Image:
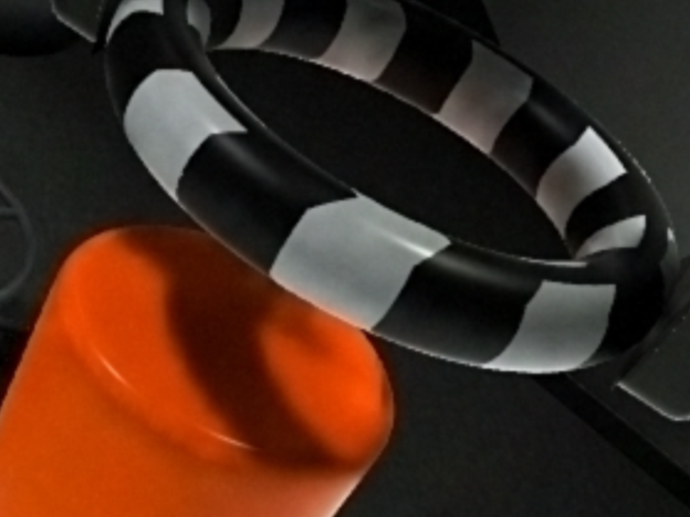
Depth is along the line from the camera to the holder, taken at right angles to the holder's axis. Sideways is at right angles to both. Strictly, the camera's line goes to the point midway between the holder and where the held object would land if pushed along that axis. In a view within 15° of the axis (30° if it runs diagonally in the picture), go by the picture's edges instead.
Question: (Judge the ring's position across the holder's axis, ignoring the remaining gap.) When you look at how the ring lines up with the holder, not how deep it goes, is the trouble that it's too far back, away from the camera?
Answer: Yes
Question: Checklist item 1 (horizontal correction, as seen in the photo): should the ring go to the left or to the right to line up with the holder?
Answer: Left
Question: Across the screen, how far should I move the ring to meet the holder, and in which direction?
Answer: 4.2 mm to the left
